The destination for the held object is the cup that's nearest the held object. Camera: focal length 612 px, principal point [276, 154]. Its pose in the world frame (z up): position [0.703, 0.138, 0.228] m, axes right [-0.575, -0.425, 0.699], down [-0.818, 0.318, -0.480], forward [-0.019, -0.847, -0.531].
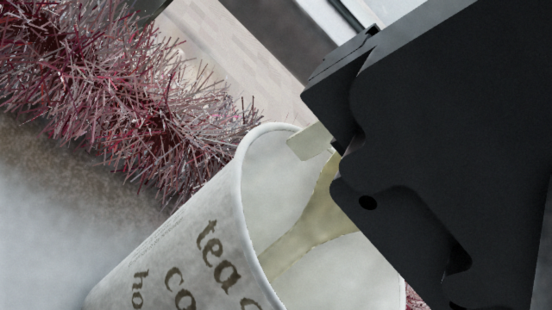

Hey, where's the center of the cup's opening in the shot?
[326, 231]

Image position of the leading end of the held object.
[295, 149]

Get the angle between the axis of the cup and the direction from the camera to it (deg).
58°

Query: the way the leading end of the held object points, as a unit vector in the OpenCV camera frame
[-0.64, 0.36, 0.68]

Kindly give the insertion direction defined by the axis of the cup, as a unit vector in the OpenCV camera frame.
[-0.70, 0.48, 0.53]

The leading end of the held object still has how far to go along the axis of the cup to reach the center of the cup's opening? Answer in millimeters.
9.4 mm

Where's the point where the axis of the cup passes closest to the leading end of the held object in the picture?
[347, 220]

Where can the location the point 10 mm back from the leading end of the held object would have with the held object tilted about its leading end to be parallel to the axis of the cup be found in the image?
[317, 134]

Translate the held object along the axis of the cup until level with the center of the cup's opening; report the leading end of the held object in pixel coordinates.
[275, 163]

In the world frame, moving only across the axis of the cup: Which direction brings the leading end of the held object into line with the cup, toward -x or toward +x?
-x

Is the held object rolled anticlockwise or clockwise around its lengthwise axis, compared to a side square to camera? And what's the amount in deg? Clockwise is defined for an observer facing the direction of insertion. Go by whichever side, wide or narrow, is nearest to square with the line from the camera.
anticlockwise, 18°

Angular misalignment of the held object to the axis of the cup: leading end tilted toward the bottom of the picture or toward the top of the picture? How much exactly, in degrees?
up, 5°

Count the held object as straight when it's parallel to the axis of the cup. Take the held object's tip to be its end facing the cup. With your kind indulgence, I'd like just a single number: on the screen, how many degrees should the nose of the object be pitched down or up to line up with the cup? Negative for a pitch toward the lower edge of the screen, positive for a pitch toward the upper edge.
-5°

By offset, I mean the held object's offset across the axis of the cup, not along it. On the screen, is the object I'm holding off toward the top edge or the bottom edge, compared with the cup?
top

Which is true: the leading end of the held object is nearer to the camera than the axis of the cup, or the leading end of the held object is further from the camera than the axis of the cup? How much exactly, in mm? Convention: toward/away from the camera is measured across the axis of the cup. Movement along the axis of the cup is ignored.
nearer, 4.6 mm

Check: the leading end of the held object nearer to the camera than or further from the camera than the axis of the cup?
nearer

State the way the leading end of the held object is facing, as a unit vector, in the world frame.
[0.06, -0.19, -0.98]

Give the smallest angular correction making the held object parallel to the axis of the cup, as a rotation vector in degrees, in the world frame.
[11, 3, 0]

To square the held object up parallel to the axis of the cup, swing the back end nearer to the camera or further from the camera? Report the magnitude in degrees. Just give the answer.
further, 11°

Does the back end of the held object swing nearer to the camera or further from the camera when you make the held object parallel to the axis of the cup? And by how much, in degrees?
further, 11°
